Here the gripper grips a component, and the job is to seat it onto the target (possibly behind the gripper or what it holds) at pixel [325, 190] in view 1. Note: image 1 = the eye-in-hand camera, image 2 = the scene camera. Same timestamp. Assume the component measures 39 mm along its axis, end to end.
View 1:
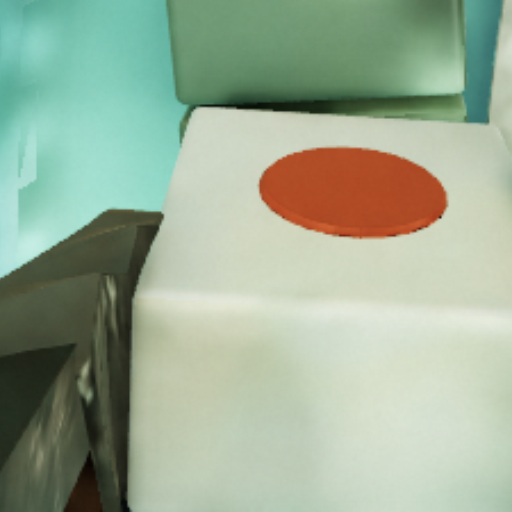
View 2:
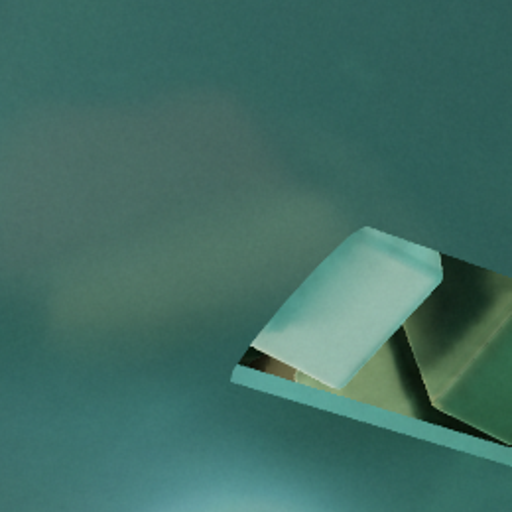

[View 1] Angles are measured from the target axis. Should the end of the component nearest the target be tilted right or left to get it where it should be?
right
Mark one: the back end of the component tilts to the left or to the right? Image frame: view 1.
right
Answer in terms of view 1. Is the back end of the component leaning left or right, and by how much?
Right, 3°
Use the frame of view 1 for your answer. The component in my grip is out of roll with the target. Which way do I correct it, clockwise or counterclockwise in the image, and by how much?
Counterclockwise, by 7°.
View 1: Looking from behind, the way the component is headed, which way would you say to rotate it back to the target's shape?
Counterclockwise.
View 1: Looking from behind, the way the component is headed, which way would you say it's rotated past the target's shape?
Clockwise.
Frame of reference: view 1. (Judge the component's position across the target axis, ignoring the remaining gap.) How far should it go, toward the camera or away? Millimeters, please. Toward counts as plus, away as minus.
-3 mm
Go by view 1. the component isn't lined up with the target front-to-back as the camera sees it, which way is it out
forward, toward the camera
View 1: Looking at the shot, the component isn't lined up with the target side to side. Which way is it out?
Right
